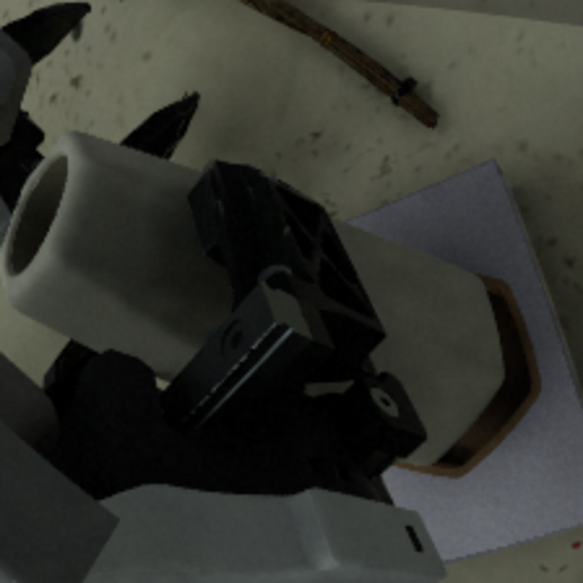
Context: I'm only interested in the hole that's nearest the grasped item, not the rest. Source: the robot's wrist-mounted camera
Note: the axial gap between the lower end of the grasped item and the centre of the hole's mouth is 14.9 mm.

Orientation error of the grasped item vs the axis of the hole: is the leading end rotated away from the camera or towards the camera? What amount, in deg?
22.1 degrees towards
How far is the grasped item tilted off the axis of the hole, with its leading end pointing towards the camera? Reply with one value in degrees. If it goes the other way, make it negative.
22.1
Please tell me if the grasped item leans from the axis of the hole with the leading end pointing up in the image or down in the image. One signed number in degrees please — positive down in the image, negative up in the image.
1.4
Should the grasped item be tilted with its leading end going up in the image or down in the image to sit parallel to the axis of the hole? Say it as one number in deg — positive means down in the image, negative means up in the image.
-1.4
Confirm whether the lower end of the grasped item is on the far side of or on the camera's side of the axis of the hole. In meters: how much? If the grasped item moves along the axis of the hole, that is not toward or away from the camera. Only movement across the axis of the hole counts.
0.001 m to the far side
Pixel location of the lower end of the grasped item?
(417, 364)
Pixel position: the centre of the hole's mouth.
(430, 369)
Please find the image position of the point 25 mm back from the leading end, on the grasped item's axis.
(371, 348)
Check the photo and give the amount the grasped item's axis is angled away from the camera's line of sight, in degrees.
39.5
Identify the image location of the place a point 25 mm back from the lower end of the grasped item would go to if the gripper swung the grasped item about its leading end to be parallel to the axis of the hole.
(395, 357)
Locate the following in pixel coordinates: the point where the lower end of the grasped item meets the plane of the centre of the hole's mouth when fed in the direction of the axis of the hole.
(428, 367)
